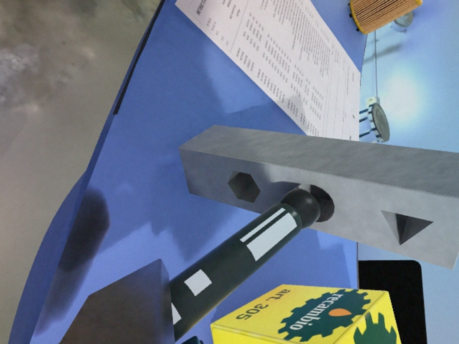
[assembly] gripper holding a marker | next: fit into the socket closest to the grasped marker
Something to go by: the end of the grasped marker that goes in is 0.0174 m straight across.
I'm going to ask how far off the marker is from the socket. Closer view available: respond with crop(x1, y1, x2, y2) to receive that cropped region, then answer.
crop(170, 134, 380, 344)
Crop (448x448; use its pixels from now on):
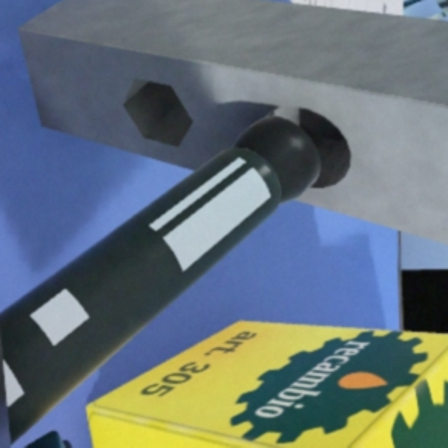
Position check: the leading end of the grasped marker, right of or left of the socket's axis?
Left
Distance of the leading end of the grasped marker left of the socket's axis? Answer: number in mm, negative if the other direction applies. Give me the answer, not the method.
2
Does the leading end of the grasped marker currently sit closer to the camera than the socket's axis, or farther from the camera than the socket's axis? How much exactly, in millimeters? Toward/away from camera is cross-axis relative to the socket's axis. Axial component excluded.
Closer, 1 mm
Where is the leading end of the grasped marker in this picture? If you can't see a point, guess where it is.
[289, 148]
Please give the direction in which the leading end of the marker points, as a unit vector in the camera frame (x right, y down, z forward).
[0.71, -0.39, 0.58]
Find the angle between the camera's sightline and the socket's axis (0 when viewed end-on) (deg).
41 deg
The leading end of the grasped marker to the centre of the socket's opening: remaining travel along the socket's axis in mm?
4 mm
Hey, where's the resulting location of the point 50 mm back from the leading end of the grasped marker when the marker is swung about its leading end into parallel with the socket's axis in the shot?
[172, 316]
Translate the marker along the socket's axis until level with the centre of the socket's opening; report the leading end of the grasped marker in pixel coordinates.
[295, 139]
